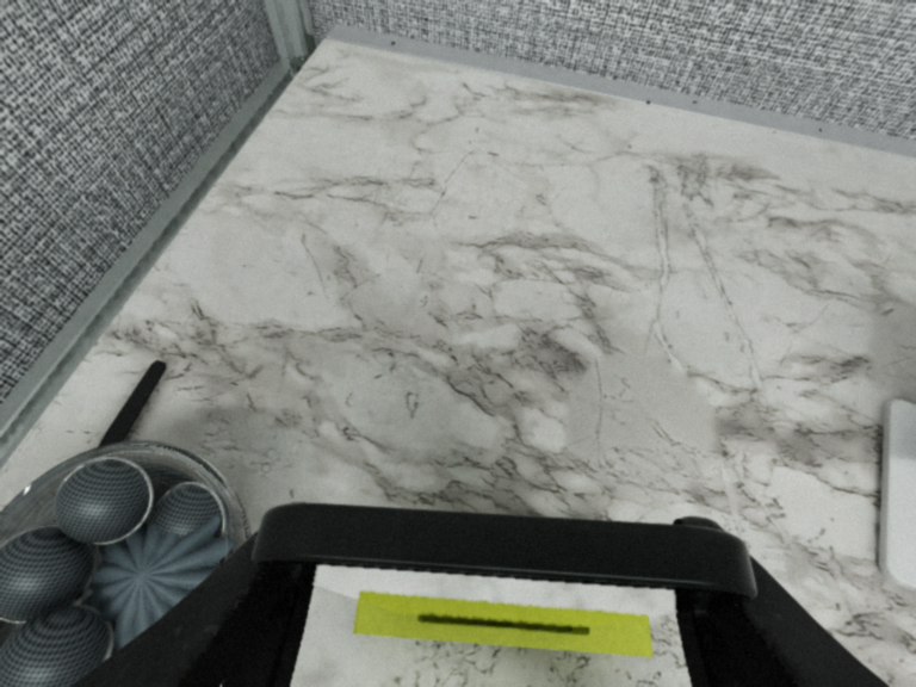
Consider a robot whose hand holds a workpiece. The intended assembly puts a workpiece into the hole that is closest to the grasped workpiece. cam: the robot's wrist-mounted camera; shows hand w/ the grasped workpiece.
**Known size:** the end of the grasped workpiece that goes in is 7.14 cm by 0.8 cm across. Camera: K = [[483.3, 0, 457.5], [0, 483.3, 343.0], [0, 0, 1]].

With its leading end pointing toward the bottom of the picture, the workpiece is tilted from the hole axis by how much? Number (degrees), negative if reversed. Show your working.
Leading end at (489, 609)
50 mm back along its center line: (490, 598)
If it were straight, that would be at (503, 609)
The difference has a component of 10.7 px toward the top of the picture
At about 3.83 px/mm, that's 10.7 / 3.83 = 2.8 mm
Its tail end leans asin(2.8 / 50) = 3° that way, so its leading end points toward the bottom of the picture
=> 3
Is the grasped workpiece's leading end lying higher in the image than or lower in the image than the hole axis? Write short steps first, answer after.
Leading end at (489, 609), hole at (503, 616)
Gap along the axis ≈ 21.8 mm
Pushed straight in, it lands at (485, 609)
Its miss has a component of 7.1 px toward the top of the picture
Scale that way ≈ 2.7 px/mm
Offset = 7.1 / 2.7 = 2.6 mm
=> Higher
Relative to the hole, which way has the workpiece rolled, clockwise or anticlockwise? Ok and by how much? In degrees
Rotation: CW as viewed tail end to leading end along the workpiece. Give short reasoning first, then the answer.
Across its leading end, its midline runs from (414, 603) to (566, 615)
Matched to the hole, that would run from (414, 603) to (566, 615)
So it's rolled about 0°
=> 0°
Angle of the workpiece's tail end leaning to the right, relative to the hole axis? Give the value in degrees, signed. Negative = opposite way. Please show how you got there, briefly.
Leading end at (489, 609)
50 mm back along its center line: (490, 598)
If it were straight, that would be at (503, 609)
The difference has a component of 13.0 px to the left
At about 3.36 px/mm, that's 13.0 / 3.36 = 3.9 mm
Its tail end leans asin(3.9 / 50) = 4° that way, so its leading end points to the right
=> -4
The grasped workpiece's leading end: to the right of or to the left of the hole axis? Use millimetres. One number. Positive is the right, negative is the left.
-7.7
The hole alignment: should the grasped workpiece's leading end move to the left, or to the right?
Right
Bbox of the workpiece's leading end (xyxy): [413, 592, 567, 627]
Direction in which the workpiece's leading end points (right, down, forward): [0.05, 0.53, 0.85]
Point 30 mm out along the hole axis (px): (512, 617)
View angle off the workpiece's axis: 3°
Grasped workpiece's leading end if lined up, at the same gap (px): (509, 617)
